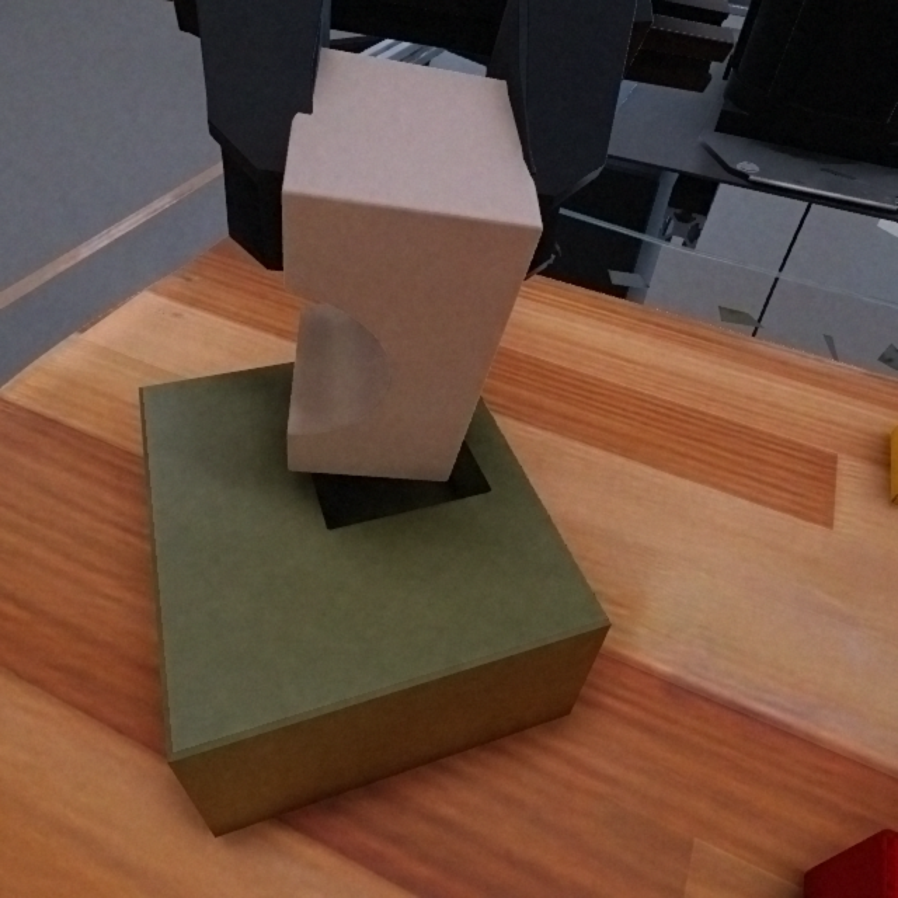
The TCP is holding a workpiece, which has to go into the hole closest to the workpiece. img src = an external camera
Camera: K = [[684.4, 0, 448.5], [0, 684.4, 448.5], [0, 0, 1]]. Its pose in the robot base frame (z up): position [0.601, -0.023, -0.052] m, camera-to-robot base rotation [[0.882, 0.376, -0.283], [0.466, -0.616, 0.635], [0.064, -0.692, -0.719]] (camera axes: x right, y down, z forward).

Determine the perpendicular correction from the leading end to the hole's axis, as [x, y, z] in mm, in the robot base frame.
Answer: [5.5, -2.2, 0.0]

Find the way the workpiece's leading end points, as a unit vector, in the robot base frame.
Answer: [-0.22, 0.12, -0.97]

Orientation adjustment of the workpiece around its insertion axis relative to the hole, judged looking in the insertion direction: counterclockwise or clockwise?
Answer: counterclockwise

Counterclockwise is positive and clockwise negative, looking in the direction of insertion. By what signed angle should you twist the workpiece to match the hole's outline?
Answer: +16°

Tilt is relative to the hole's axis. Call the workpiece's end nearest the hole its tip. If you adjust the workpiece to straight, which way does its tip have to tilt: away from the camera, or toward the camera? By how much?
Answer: Toward the camera, 13 degrees

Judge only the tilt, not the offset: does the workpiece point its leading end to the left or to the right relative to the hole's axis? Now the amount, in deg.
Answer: 7 deg left

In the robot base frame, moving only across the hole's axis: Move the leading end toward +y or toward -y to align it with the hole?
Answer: -y

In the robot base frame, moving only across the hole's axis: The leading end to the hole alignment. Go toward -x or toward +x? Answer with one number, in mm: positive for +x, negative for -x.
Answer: 6

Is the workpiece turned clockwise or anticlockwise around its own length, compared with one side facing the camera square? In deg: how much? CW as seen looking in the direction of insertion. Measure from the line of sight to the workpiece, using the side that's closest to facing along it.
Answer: 7 deg anticlockwise

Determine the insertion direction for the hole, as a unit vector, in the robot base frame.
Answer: [0.00, 0.00, -1.00]

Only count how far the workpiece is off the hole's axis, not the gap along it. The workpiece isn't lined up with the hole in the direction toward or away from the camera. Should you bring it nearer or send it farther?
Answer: Nearer

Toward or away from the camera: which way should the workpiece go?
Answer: Toward the camera
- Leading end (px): [371, 413]
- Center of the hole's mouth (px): [389, 451]
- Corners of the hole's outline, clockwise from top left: [293, 415], [439, 388], [492, 491], [327, 530]
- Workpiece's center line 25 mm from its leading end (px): [386, 330]
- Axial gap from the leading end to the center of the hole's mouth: 6 mm
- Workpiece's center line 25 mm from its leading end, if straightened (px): [368, 308]
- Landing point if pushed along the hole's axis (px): [371, 434]
